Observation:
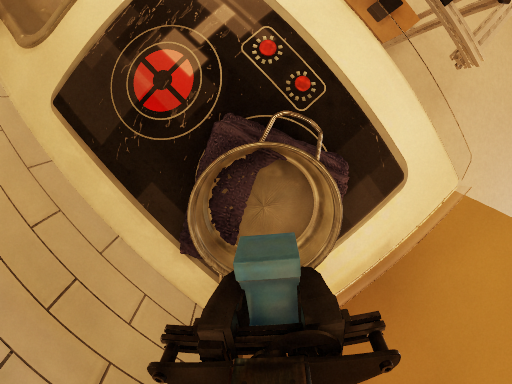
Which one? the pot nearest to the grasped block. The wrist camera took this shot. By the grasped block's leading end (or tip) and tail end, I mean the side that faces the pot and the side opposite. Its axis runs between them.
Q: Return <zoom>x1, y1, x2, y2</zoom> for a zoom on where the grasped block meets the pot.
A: <zoom>90, 70, 390, 370</zoom>
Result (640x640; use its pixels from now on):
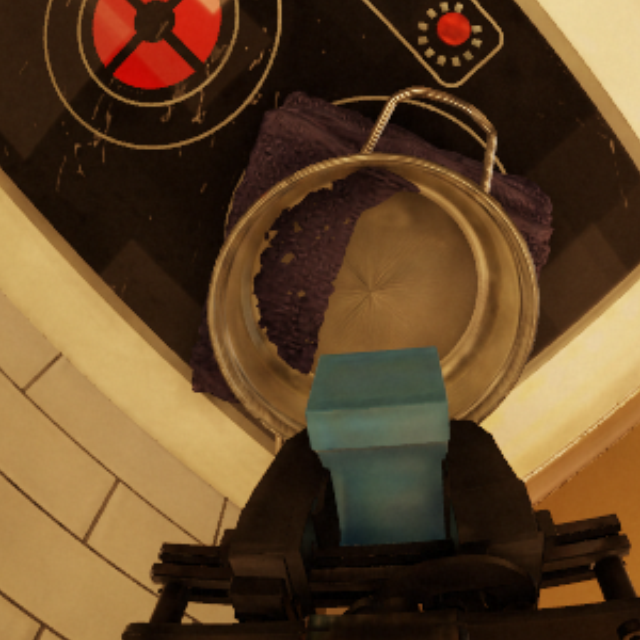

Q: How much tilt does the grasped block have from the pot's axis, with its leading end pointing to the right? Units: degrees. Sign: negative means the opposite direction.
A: 4

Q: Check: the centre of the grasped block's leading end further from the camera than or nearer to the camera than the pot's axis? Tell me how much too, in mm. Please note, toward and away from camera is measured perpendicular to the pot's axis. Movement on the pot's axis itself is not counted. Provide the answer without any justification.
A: Further, 26.7 mm

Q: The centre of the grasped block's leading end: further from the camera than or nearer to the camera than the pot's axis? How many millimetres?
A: Further, 26.7 mm

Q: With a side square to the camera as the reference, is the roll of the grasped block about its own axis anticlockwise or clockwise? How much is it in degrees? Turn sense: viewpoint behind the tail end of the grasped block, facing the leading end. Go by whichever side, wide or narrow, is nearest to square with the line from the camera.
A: Anticlockwise, 4 deg
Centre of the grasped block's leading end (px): [387, 452]
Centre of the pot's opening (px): [376, 326]
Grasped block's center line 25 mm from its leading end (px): [387, 514]
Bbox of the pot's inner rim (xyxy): [215, 161, 533, 457]
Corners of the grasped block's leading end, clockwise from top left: [319, 353], [436, 344], [444, 530], [347, 536]
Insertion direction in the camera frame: [-0.03, -0.28, 0.96]
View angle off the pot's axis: 23 deg
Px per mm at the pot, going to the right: 3.5
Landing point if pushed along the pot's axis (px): [381, 405]
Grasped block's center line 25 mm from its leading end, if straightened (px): [396, 515]
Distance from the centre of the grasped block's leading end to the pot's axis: 26.7 mm
